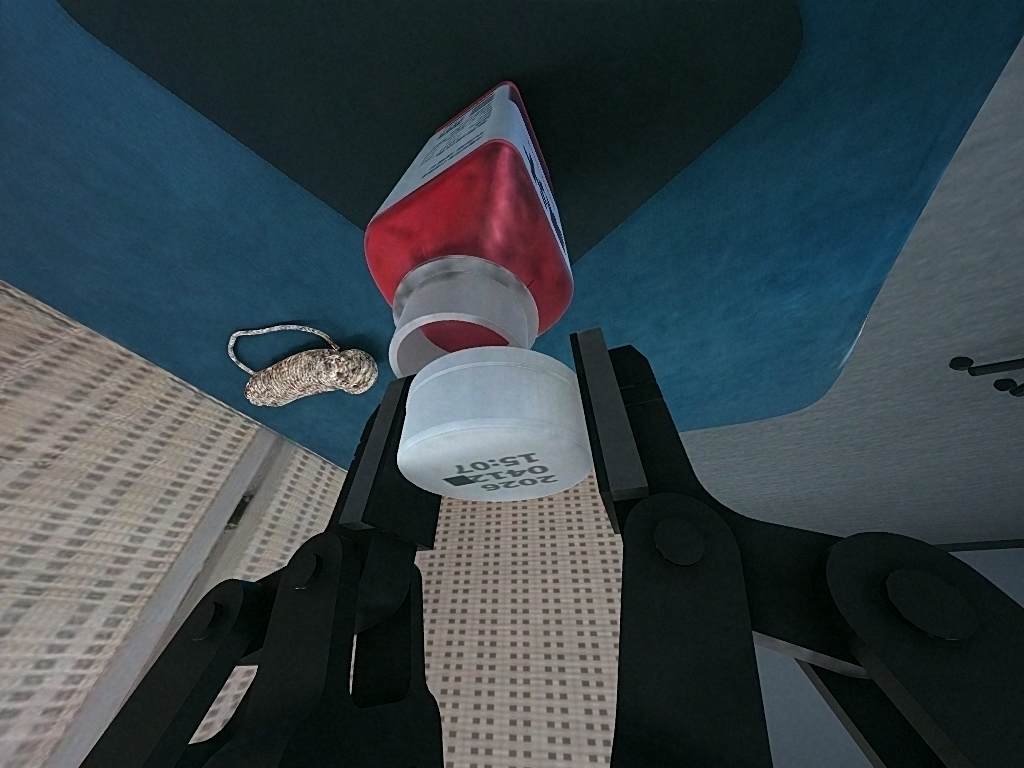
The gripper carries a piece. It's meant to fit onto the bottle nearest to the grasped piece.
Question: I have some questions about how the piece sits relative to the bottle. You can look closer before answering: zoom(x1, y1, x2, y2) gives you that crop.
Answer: zoom(300, 220, 730, 650)
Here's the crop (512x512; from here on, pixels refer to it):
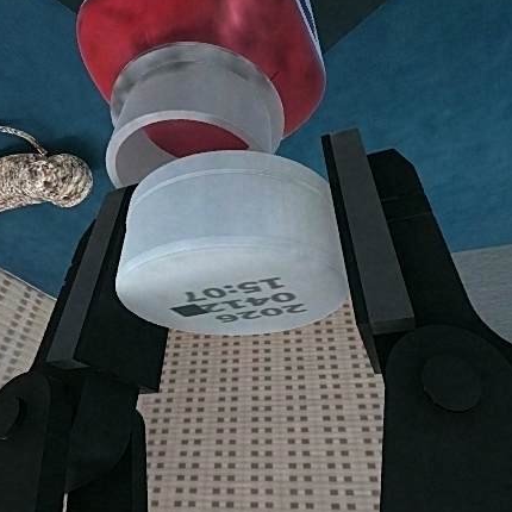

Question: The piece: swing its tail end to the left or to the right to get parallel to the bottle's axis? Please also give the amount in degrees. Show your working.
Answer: Leading end at (235, 219)
10 mm back along its center line: (235, 266)
If it were straight, that would be at (233, 264)
The difference has a component of 2.4 px to the right
At about 5.51 px/mm, that's 2.4 / 5.51 = 0.4 mm
Its tail end leans asin(0.4 / 10) = 2° that way, so its leading end points to the left
So: left, 2 deg

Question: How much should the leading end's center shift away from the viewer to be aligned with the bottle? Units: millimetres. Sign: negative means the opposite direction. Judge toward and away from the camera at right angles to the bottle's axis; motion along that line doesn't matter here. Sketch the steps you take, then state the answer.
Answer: Leading end at (235, 219), bottle at (190, 178)
Gap along the axis ≈ 8.3 mm
Pushed straight on, it lands at (237, 188)
Its miss has a component of 5.0 px away from the viewer
Scale that way ≈ 3.19 px/mm
Offset = 5.0 / 3.19 = 1.6 mm
So: -1.6

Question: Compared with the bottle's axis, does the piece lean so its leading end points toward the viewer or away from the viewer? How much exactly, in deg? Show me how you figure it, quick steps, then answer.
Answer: Leading end at (235, 219)
10 mm back along its center line: (235, 266)
If it were straight, that would be at (233, 264)
The difference has a component of 1.7 px away from the viewer
At about 2.81 px/mm, that's 1.7 / 2.81 = 0.6 mm
Its tail end leans asin(0.6 / 10) = 3° that way, so its leading end points toward the viewer
So: toward, 3 deg
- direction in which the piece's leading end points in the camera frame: [-0.02, -0.80, 0.60]
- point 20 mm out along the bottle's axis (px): (176, 263)
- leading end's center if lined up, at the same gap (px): (185, 209)
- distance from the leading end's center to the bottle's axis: 10.0 mm
